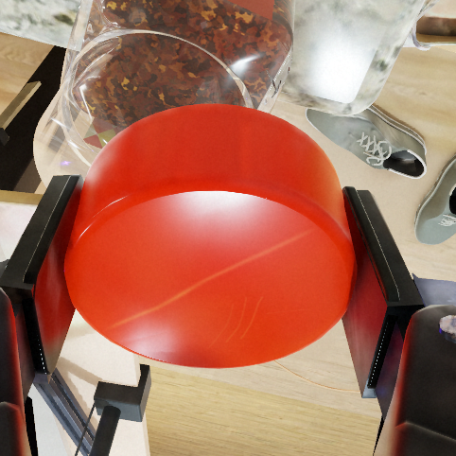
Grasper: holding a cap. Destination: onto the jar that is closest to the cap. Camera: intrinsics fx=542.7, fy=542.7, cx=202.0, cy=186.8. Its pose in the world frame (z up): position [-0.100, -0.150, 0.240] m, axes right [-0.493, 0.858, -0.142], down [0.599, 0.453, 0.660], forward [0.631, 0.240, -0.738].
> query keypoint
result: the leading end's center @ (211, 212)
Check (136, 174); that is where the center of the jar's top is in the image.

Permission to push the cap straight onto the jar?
No. Tilt the cap's tail end 7 deg left and 2 deg away from the camera, pivoting on its leading end. Move the cap 18.8 mm left and 5.2 mm away from the camera. Then slide it straight on.
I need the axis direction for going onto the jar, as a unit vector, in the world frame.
[0.00, 0.00, -1.00]
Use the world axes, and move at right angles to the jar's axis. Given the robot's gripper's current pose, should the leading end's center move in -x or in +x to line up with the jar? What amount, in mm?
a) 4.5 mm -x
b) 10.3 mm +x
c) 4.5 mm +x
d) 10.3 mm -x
b
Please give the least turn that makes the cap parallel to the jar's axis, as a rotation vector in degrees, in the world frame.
[6, 4, 0]
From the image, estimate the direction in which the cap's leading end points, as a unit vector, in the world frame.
[0.07, -0.10, -0.99]
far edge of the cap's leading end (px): (184, 291)
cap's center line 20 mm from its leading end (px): (210, 285)
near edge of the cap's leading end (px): (248, 106)
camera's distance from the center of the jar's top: 13.0 cm
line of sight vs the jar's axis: 43 deg
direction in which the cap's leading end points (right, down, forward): [0.02, -0.66, 0.76]
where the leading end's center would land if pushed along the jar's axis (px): (217, 180)
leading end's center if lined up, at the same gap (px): (124, 206)
